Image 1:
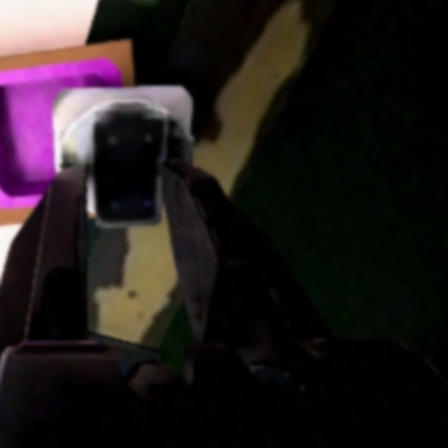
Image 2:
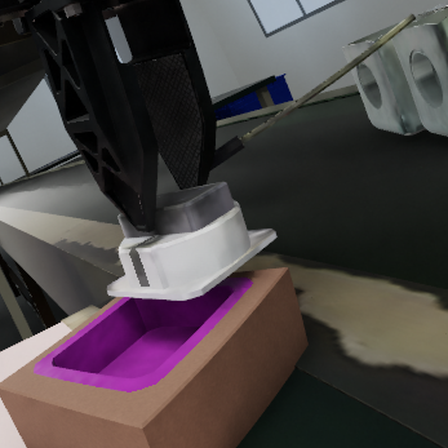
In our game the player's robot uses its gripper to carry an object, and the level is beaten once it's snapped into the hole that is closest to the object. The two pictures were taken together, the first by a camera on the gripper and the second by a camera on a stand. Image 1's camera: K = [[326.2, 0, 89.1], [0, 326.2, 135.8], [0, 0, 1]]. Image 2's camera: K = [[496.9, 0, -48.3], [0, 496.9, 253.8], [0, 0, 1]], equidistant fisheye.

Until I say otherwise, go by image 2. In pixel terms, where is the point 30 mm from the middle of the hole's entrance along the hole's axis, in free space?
(107, 244)
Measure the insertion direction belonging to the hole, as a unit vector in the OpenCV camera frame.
[0.45, 0.89, 0.10]
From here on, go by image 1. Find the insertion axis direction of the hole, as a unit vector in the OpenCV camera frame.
[0.05, -0.28, 0.96]
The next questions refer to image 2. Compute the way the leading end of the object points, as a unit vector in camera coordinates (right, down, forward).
[0.40, 0.91, 0.10]
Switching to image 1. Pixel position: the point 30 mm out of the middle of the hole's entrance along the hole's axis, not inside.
(35, 166)
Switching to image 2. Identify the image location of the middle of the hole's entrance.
(141, 327)
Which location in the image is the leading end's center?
(193, 268)
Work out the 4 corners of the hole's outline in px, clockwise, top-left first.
(43, 364), (139, 290), (241, 284), (144, 381)
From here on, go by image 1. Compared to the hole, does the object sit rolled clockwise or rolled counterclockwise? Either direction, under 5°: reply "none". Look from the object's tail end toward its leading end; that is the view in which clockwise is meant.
Clockwise
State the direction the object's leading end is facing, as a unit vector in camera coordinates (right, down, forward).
[-0.01, -0.30, 0.96]
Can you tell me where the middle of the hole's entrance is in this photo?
(50, 139)
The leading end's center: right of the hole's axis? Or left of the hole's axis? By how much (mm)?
28.3 mm right
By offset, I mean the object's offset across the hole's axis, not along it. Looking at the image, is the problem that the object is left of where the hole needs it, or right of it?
It's right of it.
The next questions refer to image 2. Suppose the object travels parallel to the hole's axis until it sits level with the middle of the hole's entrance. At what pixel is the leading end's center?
(199, 284)
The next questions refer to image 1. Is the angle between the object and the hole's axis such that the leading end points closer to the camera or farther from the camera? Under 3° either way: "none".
none
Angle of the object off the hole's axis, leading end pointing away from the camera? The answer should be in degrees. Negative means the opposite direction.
0
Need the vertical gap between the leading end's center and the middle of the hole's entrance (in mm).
6.3
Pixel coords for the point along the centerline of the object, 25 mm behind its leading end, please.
(128, 174)
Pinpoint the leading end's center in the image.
(121, 147)
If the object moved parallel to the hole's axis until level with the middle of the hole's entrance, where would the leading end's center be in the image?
(120, 143)
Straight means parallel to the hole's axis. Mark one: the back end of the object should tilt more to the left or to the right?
left
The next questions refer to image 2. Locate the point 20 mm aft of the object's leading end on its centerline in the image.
(175, 215)
